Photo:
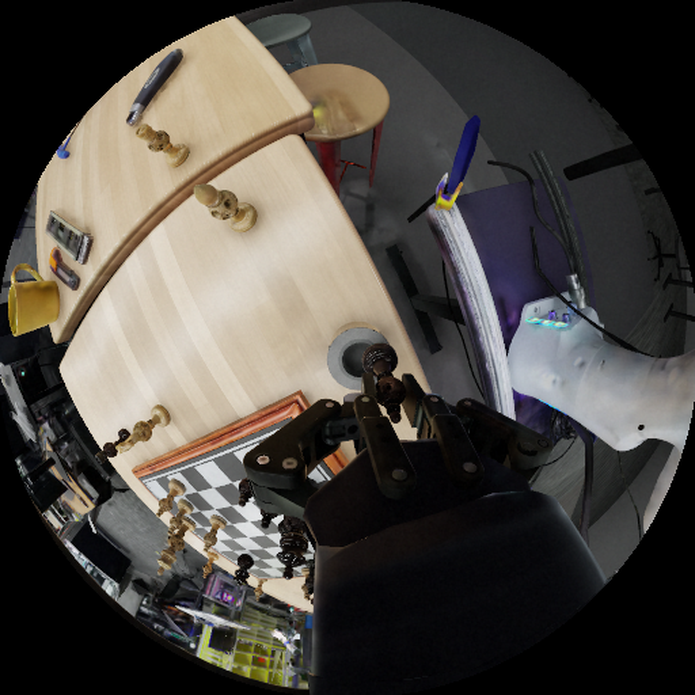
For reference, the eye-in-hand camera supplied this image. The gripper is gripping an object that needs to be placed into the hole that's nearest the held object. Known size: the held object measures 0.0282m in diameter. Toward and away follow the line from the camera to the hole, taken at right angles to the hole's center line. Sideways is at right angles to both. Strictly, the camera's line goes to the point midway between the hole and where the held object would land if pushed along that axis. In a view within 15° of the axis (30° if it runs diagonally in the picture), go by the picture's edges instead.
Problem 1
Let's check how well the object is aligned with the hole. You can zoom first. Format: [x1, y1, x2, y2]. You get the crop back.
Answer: [300, 290, 460, 450]
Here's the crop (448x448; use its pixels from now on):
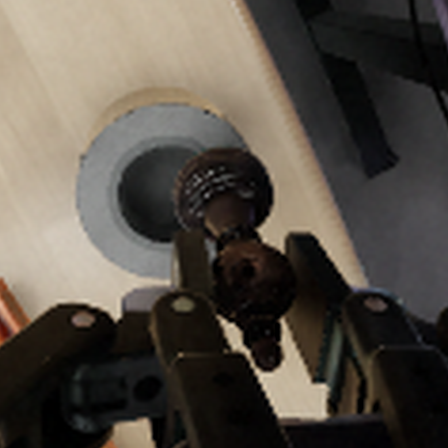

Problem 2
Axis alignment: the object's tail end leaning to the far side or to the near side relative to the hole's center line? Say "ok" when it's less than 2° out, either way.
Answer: far side

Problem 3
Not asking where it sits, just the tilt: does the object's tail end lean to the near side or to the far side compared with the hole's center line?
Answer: far side
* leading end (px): (221, 186)
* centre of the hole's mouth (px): (168, 195)
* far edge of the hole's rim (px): (186, 240)
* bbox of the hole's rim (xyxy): [117, 145, 219, 243]
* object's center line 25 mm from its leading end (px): (236, 239)
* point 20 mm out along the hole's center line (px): (174, 217)
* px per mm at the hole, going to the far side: 3.2
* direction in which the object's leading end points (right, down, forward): [-0.05, -0.51, 0.86]
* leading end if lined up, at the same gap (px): (170, 201)
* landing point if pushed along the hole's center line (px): (218, 180)
